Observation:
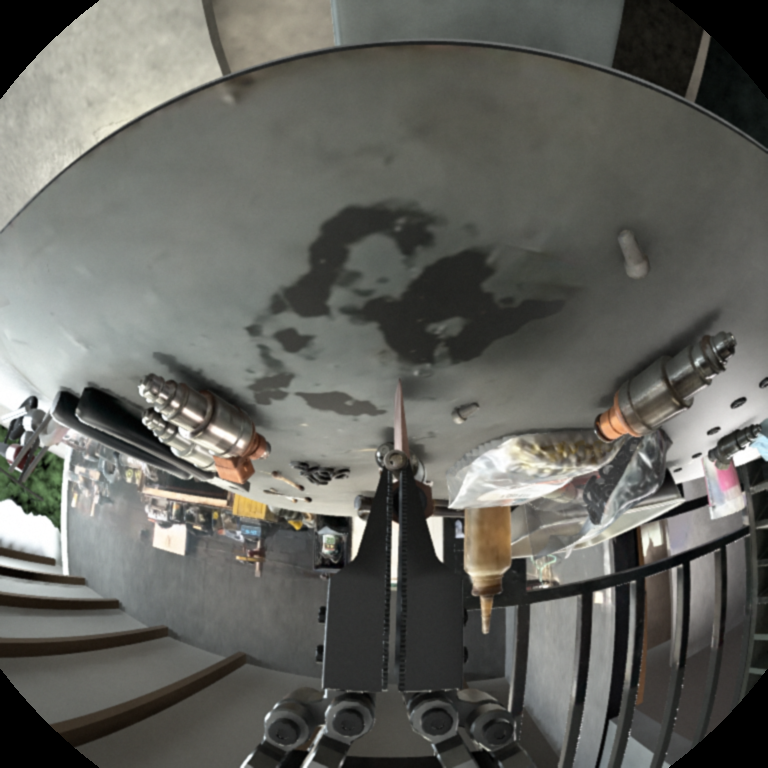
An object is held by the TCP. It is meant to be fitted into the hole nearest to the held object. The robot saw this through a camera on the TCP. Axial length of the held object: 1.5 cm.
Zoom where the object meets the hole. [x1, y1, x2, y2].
[340, 410, 490, 560]
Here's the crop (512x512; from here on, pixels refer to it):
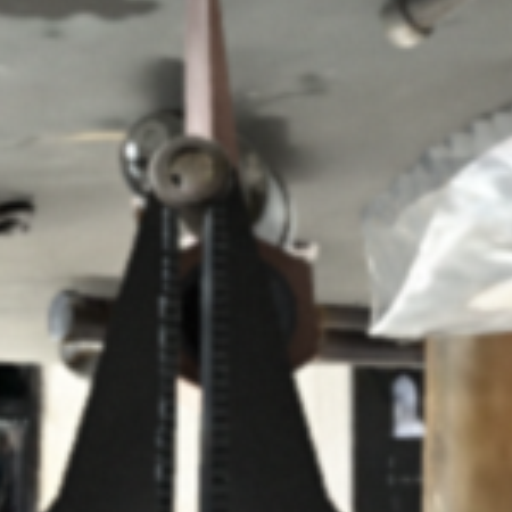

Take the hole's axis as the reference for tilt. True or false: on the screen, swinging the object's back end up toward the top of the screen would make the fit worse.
True

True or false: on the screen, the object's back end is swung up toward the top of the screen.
True

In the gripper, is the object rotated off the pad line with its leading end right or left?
right

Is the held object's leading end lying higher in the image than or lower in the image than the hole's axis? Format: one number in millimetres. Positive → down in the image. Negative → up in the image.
-7.9

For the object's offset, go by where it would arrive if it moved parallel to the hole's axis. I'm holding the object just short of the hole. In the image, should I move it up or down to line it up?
down

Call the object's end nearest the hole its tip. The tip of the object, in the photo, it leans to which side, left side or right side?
right

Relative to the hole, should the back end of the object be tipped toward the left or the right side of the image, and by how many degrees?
Toward the right side, 12 degrees
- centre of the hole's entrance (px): [234, 313]
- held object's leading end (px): [205, 223]
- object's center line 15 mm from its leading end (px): [190, 168]
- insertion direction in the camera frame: [-0.09, 0.47, 0.88]
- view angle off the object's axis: 17°
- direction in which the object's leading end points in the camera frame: [0.12, 0.53, 0.84]

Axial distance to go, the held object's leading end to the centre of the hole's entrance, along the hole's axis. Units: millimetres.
Can't tell exactly when looking along the axis: probably 0 to 5 mm. A look from the side would help.
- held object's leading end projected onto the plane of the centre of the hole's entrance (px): [203, 226]
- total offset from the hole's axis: 8.3 mm
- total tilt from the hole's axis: 12°
